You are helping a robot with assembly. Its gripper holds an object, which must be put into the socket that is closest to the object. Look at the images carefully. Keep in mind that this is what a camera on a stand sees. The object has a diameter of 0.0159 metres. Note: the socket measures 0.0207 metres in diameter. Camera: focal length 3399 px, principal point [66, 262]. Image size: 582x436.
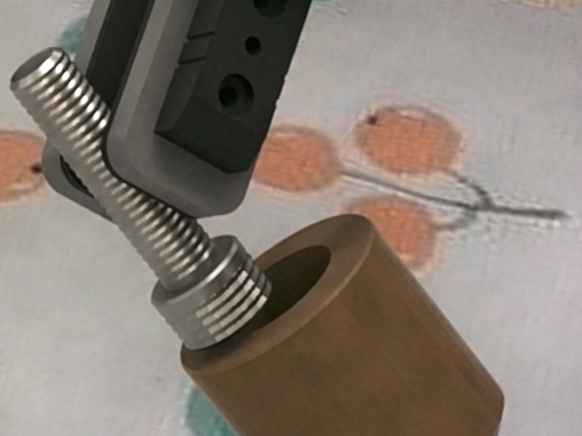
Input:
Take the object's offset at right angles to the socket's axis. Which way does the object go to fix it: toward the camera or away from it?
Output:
Away from the camera, 1.8 mm.
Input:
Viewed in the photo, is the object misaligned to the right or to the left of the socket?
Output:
Left
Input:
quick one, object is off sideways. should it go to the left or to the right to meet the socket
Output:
to the right
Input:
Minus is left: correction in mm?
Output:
7.5 mm
